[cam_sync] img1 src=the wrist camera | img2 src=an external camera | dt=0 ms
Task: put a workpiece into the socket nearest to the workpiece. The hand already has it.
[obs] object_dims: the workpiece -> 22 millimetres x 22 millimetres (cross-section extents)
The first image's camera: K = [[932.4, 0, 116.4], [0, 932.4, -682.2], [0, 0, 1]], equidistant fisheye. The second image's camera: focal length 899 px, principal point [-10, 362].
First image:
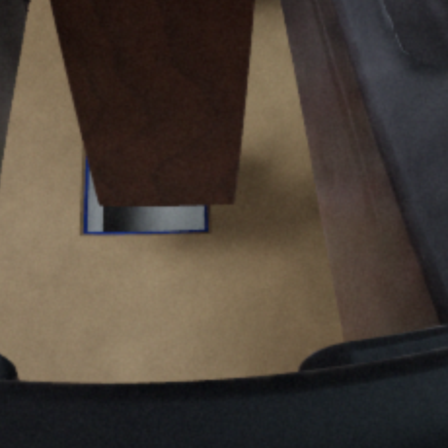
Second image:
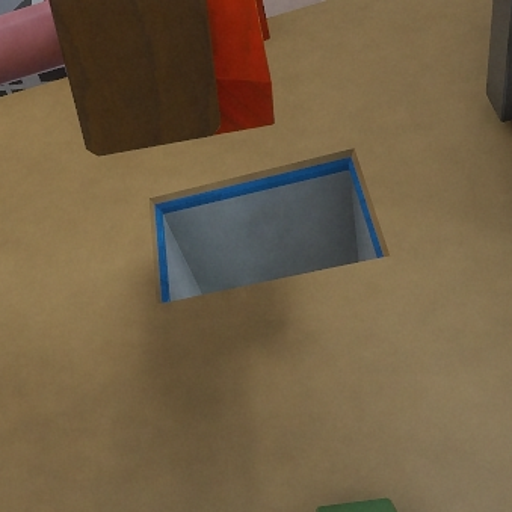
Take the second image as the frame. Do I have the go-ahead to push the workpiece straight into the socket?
No. Swing the workpiece's rear end 5° to the left, pivoting on its lower end. Move the workpiece 0.0066 m to the right and 0.0050 m further from the camera. Then slide it straight in.
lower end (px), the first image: [167, 155]
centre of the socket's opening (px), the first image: [145, 166]
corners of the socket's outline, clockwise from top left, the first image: [85, 101], [203, 98], [210, 232], [80, 234]
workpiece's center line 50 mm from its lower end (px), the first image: [159, 27]
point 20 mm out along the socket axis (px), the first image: [139, 138]
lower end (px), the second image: [177, 95]
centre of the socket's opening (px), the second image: [257, 224]
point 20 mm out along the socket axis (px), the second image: [235, 114]
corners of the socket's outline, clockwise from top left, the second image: [150, 199], [352, 149], [387, 254], [158, 302]
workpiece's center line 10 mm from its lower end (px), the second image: [166, 24]
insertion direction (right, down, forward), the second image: [0.35, 0.64, 0.68]
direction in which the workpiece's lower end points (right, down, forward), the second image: [0.28, 0.64, 0.71]
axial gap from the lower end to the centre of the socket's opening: 0.0285 m
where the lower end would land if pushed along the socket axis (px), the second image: [218, 257]
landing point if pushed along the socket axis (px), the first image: [172, 193]
